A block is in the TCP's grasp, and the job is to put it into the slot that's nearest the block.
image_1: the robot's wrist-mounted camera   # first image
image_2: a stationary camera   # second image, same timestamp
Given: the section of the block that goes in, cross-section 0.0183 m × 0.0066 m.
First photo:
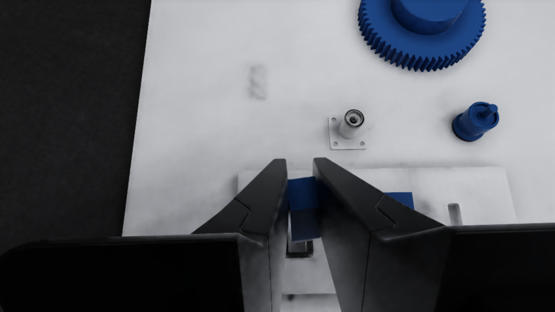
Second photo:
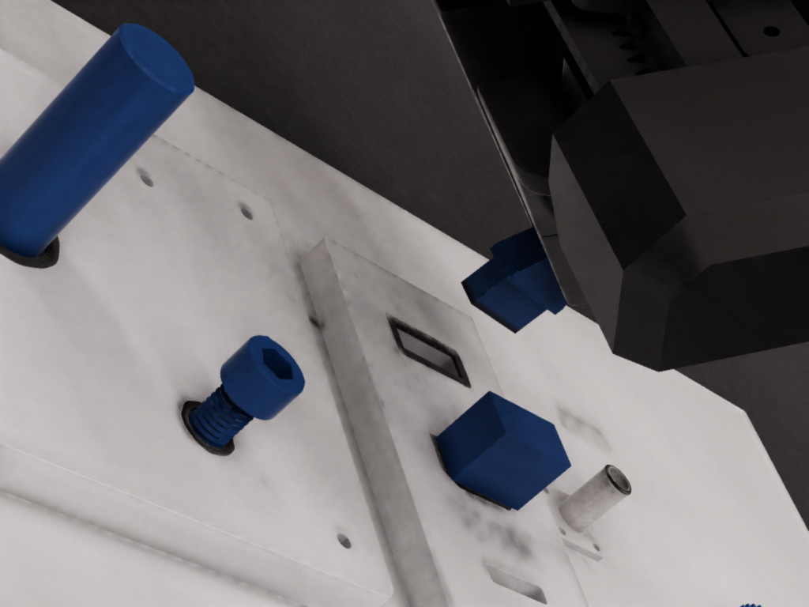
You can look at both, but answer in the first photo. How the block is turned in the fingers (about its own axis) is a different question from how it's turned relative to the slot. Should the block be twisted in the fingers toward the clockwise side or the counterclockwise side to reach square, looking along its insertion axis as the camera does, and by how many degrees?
the clockwise side, 6 degrees
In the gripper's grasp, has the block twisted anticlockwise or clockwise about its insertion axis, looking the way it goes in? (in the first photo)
Anticlockwise
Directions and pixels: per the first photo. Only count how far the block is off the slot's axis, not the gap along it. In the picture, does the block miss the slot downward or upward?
It misses upward in the picture.
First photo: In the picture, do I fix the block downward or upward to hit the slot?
Fix it downward in the picture.
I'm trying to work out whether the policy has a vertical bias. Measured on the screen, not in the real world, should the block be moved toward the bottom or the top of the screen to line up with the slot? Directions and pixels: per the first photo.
Bottom
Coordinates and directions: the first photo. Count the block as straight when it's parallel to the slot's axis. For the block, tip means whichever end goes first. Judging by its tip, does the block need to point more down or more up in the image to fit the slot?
up
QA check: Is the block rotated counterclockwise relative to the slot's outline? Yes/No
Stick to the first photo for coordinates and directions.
Yes
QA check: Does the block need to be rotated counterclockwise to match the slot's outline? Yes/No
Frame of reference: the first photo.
No
